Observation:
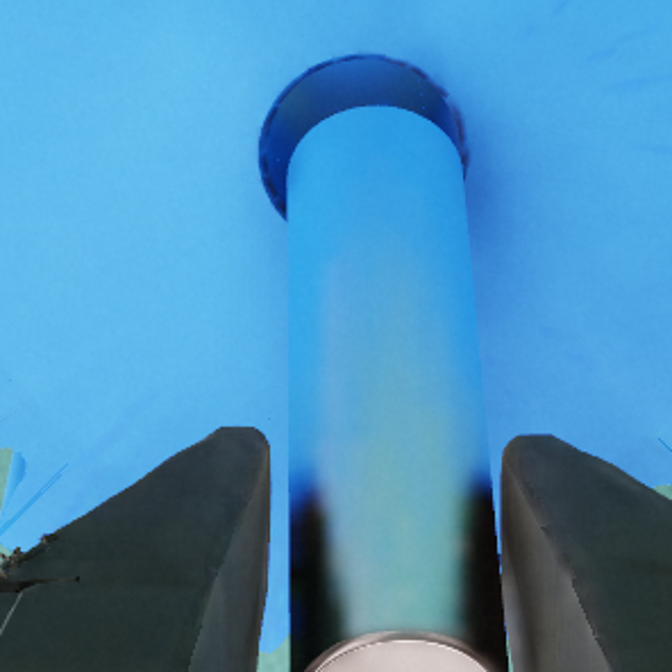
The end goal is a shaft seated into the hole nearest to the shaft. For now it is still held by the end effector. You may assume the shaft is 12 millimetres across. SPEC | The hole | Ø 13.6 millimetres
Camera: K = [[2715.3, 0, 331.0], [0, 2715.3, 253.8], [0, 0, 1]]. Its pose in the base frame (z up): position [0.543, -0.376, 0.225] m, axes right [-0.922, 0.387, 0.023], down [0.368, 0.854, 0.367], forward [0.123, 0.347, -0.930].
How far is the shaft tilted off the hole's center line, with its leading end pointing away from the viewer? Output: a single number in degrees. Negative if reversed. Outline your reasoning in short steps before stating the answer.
If it were straight, the shaft would be seen about 20° from end-on
It's seen about 35° from end-on
Its tail end leans 35 - 20 = 15° away from the viewer, so its leading end points toward the viewer
=> -15
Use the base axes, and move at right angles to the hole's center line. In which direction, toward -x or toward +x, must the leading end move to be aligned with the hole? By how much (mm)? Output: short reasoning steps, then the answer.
Move to the right ≈ -0.6 mm, along [-0.96, 0.29, 0.00]
Move away from the viewer ≈ -0.1 mm, along [0.29, 0.96, 0.00]
x: -0.6 × -0.96 + -0.1 × 0.29 = 0.5 mm
=> +x, 0.5 mm
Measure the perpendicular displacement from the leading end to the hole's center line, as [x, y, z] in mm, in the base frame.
[0.6, -0.3, 0.0]
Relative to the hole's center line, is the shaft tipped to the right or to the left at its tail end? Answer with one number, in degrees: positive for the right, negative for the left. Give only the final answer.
-2
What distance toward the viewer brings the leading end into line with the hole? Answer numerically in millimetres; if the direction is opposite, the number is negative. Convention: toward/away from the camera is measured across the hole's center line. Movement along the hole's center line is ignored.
0.1
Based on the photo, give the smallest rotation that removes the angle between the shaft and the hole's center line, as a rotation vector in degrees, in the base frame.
[14, -6, 0]
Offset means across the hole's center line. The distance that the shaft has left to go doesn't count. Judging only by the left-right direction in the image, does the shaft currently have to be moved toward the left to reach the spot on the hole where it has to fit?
Yes
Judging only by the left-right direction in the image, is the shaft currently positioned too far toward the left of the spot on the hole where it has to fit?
No
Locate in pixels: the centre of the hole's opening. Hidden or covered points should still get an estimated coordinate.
(363, 154)
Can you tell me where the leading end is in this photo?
(374, 174)
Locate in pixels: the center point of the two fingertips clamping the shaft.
(386, 479)
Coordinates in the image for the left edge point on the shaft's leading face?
(287, 182)
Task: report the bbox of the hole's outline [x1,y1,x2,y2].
[266, 62, 460, 245]
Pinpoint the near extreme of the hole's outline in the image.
(353, 61)
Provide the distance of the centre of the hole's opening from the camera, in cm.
19.0 cm
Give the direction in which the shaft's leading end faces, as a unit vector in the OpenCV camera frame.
[-0.02, -0.60, 0.80]
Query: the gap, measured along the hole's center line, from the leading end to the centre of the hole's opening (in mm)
4.1 mm
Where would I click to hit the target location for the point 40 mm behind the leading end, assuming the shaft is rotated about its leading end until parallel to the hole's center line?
(402, 423)
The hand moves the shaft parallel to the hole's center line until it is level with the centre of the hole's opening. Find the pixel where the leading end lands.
(372, 154)
